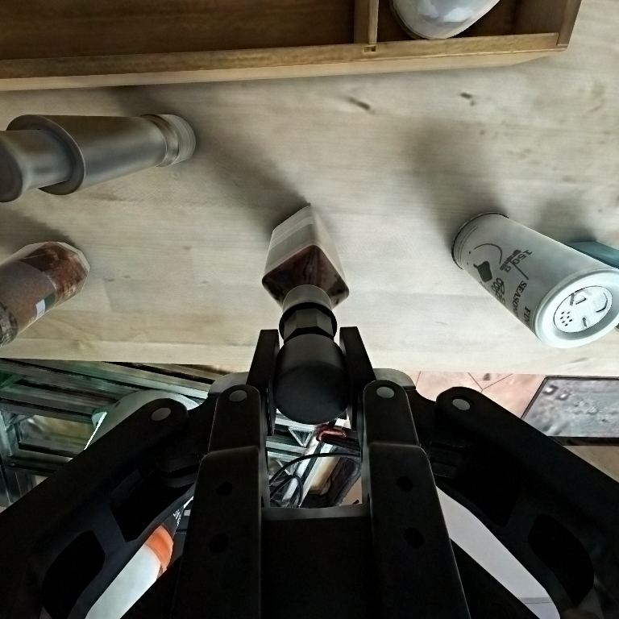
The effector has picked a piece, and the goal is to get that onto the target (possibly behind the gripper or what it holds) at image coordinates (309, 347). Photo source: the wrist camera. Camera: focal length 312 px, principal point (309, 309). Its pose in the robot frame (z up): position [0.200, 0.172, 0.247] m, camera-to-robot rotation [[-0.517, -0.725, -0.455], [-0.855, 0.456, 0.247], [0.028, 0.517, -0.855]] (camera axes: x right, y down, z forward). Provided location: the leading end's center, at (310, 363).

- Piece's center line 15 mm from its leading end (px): (311, 389)
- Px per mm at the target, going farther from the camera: 1.9
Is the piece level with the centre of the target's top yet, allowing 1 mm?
No
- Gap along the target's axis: 10.1 mm
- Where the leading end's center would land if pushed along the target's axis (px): (309, 347)
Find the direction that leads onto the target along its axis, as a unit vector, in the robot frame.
[0.00, 0.00, -1.00]
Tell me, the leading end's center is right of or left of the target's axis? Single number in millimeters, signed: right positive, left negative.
0.2
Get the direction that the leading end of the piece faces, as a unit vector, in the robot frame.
[-0.08, 0.04, -1.00]
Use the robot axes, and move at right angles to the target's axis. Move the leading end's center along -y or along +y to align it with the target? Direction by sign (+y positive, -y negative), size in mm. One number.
0.2
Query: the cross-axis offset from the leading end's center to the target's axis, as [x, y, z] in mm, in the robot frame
[-0.1, 0.2, 0.0]
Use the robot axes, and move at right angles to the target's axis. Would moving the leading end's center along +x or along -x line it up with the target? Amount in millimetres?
-x, 0.1 mm
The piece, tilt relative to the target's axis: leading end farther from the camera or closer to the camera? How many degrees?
Farther, 5°
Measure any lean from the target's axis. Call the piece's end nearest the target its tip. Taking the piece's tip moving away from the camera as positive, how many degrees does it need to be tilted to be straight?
-5°
